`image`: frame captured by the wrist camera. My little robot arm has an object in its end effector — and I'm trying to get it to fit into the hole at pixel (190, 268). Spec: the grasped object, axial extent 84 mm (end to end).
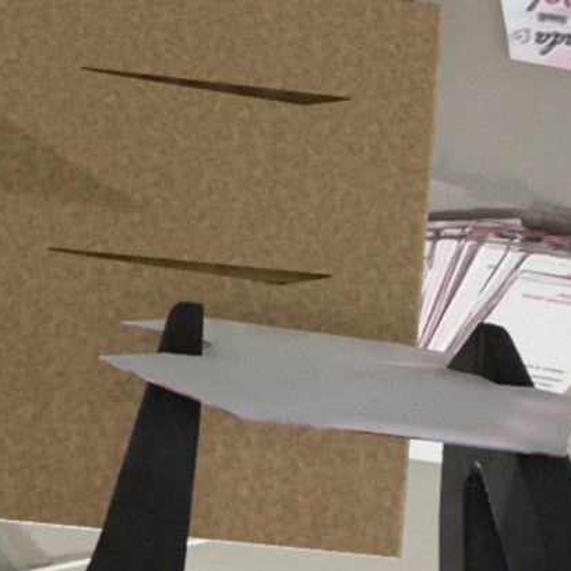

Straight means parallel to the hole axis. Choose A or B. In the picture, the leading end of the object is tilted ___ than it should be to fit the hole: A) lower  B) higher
B
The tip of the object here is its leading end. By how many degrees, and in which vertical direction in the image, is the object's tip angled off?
9.3° up
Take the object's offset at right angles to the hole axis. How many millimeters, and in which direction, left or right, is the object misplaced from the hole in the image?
16.4 mm, right
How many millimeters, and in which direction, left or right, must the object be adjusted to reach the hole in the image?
16.4 mm, left
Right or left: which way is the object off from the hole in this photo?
It's off to the right.
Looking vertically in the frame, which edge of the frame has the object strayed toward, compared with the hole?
The bottom edge
